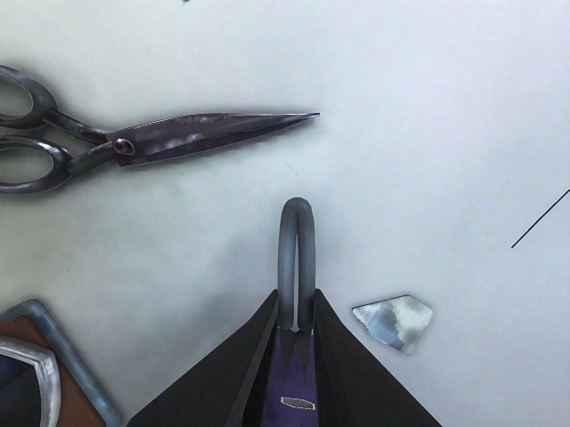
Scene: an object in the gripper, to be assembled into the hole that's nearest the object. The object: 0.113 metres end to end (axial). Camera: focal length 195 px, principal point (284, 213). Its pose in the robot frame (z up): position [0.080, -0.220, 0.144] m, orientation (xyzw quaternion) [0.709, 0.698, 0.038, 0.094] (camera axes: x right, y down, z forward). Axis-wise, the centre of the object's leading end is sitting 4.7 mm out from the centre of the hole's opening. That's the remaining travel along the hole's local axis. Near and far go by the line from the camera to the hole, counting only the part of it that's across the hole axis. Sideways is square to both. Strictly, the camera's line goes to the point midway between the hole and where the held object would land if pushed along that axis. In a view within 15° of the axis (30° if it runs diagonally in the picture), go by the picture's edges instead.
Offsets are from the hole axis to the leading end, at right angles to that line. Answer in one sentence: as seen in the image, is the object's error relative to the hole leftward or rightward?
Its error is leftward.
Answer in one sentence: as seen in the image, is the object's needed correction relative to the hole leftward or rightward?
Its needed correction is rightward.
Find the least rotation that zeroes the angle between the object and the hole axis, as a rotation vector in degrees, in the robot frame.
[0, -1, -15]
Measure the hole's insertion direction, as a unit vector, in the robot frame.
[0.96, -0.28, 0.00]
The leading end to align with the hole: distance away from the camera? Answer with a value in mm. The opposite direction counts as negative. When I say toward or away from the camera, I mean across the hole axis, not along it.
-4.6
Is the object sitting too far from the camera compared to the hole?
Yes
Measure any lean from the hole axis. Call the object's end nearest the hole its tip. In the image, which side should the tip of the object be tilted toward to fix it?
Left
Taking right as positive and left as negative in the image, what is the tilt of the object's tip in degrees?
14°
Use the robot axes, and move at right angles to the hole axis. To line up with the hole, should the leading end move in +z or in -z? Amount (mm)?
+z, 6.0 mm
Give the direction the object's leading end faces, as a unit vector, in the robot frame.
[1.00, -0.03, -0.02]
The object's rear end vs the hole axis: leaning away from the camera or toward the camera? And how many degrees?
toward, 6°
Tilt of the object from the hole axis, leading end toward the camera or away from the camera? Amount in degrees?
away, 6°
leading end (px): (294, 384)
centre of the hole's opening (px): (298, 403)
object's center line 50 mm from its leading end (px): (295, 311)
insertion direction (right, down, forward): [-0.26, 0.95, 0.20]
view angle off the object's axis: 37°
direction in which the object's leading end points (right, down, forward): [0.00, 0.98, 0.21]
